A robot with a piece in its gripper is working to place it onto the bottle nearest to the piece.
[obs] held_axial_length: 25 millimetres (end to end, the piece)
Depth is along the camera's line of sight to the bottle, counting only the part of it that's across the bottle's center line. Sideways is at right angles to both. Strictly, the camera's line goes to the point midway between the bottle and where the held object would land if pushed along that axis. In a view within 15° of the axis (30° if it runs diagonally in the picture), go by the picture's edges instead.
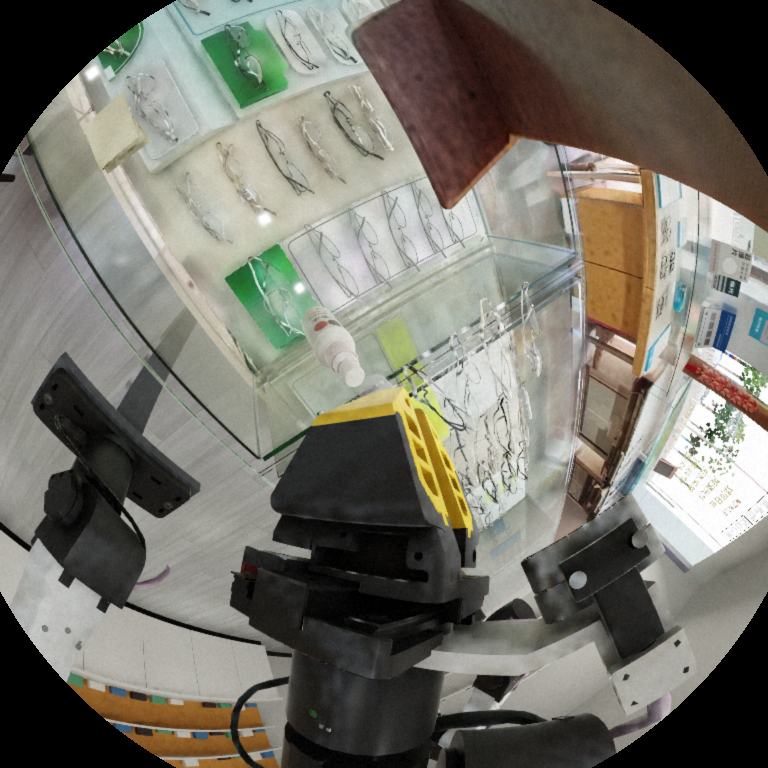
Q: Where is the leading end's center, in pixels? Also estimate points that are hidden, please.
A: (372, 388)

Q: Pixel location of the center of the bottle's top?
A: (354, 378)

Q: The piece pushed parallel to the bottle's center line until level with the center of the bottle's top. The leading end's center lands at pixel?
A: (361, 373)

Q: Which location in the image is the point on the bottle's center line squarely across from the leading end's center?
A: (365, 393)

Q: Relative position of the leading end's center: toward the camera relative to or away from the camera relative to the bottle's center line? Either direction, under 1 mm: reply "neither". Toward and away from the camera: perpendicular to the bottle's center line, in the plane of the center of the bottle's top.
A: neither

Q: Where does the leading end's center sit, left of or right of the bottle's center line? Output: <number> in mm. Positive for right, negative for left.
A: 4.7

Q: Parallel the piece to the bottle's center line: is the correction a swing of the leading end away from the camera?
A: Yes
